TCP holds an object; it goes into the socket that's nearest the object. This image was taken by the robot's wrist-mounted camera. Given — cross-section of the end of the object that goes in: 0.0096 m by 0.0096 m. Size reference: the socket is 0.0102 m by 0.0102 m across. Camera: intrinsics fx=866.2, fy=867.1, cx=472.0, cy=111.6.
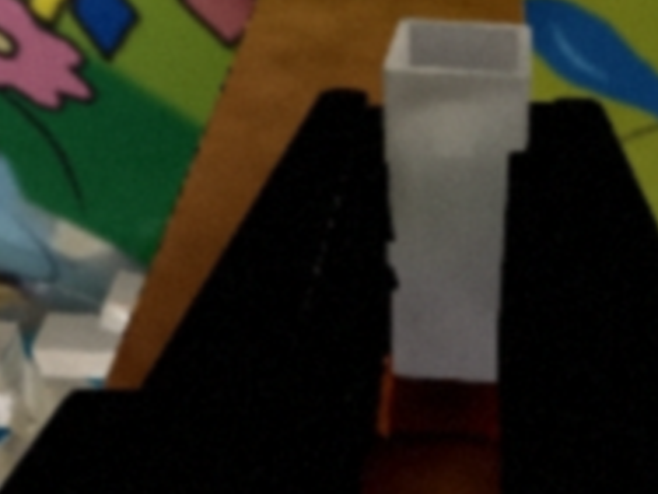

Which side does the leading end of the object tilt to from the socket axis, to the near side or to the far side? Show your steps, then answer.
Leading end at (451, 340)
20 mm back along its center line: (458, 123)
If it were straight, that would be at (463, 155)
The difference has a component of 36.3 px to the far side
At about 9.13 px/mm, that's 36.3 / 9.13 = 4.0 mm
Its tail end leans asin(4.0 / 20) = 12° that way, so its leading end points to the near side
=> Near side
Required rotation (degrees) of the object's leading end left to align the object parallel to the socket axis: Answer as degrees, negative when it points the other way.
1
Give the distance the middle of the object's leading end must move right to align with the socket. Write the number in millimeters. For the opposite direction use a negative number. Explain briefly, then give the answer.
Leading end at (451, 340), socket at (444, 382)
Gap along the axis ≈ 3.0 mm
Pushed straight in, it lands at (449, 363)
Its miss has a component of 4.0 px right
Scale that way ≈ 12.0 px/mm
Offset = 4.0 / 12.0 = 0.3 mm
=> -0.3
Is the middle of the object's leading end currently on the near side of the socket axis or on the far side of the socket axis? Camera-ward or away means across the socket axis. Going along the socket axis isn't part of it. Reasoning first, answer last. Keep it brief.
Leading end at (451, 340), socket at (444, 382)
Gap along the axis ≈ 3.0 mm
Pushed straight in, it lands at (449, 363)
Its miss has a component of 19.3 px to the far side
Scale that way ≈ 10.22 px/mm
Offset = 19.3 / 10.22 = 1.9 mm
=> Far side
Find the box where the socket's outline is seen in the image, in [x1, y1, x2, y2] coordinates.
[376, 329, 508, 441]
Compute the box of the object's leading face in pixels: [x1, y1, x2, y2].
[390, 303, 505, 382]
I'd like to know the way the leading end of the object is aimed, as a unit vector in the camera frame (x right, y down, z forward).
[-0.04, 0.90, 0.44]
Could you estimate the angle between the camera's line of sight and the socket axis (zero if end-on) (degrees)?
35
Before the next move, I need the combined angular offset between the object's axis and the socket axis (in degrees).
12
